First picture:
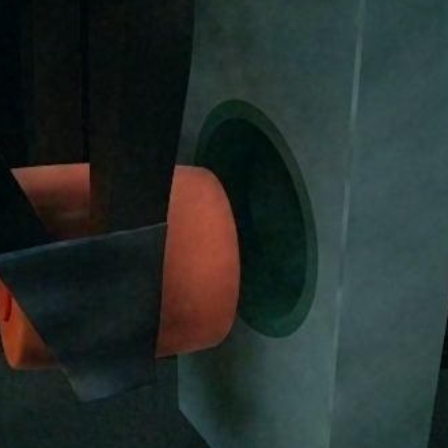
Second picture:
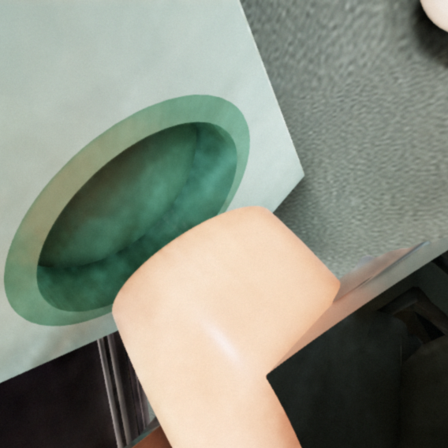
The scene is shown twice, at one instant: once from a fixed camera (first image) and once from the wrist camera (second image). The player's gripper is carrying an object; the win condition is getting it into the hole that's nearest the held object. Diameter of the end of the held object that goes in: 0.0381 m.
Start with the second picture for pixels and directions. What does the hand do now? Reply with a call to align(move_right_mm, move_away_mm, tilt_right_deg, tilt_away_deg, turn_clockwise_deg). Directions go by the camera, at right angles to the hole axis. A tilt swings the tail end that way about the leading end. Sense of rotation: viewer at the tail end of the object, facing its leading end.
align(-0.4, -7.7, 10, 3, 0)
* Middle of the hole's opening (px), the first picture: (248, 221)
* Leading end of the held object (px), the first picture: (206, 257)
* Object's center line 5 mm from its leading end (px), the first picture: (182, 258)
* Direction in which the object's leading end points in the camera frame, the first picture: [0.92, -0.06, 0.39]
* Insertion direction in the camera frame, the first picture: [0.86, -0.22, 0.45]
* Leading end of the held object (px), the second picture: (197, 267)
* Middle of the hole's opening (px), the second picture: (157, 230)
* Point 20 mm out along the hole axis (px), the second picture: (236, 309)
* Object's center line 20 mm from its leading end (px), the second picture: (257, 355)
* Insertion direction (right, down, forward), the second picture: [-0.70, -0.67, 0.25]
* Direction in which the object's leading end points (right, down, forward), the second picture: [-0.56, -0.77, 0.31]
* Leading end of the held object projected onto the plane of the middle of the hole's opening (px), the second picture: (170, 240)
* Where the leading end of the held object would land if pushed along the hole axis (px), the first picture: (241, 248)
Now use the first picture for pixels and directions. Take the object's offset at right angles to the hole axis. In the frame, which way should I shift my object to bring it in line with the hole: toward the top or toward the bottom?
top
